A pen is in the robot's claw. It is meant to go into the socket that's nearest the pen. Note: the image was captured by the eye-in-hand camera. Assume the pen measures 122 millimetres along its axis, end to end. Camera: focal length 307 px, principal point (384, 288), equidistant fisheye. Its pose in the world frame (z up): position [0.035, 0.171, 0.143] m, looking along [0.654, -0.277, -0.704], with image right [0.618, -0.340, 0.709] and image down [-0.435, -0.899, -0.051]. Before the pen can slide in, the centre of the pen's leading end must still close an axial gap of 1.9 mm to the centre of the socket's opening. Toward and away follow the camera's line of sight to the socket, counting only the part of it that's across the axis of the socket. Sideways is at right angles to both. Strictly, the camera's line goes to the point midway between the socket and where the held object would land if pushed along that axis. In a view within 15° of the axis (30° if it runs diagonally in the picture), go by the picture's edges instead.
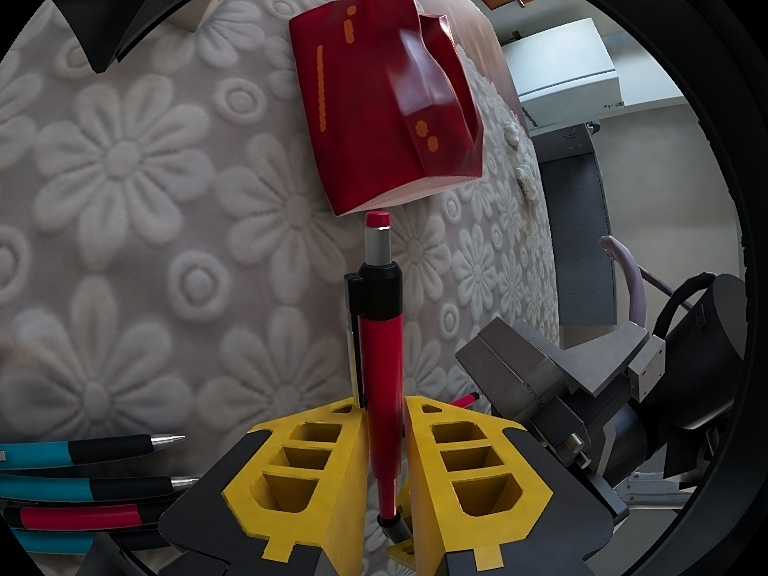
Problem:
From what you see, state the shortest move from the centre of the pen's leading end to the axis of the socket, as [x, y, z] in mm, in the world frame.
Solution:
[-1.7, -0.1, 1.3]
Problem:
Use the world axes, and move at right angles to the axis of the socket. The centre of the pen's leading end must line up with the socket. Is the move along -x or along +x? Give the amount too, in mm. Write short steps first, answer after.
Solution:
Move right ≈ -1.1 mm, along [0.91, -0.05, 0.40]
Move to the far side ≈ -1.8 mm, along [0.40, 0.11, -0.91]
x: -1.1 × 0.91 + -1.8 × 0.4 = -1.7 mm
Answer: 1.7 mm -x
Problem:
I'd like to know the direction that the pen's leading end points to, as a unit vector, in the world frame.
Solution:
[-0.16, -0.95, -0.28]
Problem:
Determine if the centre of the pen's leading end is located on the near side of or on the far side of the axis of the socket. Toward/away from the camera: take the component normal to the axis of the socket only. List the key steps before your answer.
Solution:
Leading end at (387, 512), socket at (388, 517)
Gap along the axis ≈ 1.9 mm
Pushed straight in, it lands at (388, 513)
Its miss has a component of 3.5 px to the far side
Scale that way ≈ 1.87 px/mm
Offset = 3.5 / 1.87 = 1.9 mm
Answer: far side
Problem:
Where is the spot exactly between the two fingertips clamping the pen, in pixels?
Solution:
(385, 408)
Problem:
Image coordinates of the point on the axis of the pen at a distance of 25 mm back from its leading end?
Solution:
(386, 484)
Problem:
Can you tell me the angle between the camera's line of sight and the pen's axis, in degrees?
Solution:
27
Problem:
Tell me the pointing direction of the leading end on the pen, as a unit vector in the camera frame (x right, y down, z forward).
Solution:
[0.03, 0.93, 0.36]
